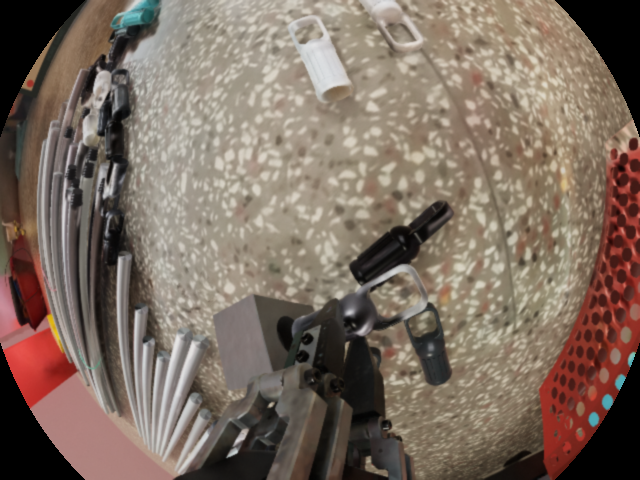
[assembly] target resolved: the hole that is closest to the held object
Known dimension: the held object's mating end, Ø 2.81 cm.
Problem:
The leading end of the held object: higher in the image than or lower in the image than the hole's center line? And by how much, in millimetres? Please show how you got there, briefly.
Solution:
Leading end at (305,337), hole at (291,335)
Gap along the axis ≈ 8.6 mm
Pushed straight in, it lands at (295,341)
Its miss has a component of 7.0 px toward the bottom of the picture
Scale that way ≈ 1.45 px/mm
Offset = 7.0 / 1.45 = 4.8 mm
Answer: 4.8 mm lower
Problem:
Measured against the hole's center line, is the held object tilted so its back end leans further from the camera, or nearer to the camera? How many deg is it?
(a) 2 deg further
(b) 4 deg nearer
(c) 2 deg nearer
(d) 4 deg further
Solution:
b
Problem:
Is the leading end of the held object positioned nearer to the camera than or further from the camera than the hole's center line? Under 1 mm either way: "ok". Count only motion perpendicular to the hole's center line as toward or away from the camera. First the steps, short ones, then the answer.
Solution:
Leading end at (305,337), hole at (291,335)
Gap along the axis ≈ 8.6 mm
Pushed straight in, it lands at (295,341)
Its miss has a component of 1.5 px further from the camera
Scale that way ≈ 0.8 px/mm
Offset = 1.5 / 0.8 = 1.9 mm
Answer: Further
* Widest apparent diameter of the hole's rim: 41 px
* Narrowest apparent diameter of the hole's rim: 23 px
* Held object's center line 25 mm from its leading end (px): (336,324)
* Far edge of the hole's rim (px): (301,331)
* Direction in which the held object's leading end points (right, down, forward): [-0.79, 0.51, 0.34]
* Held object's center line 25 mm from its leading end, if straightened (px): (337,323)
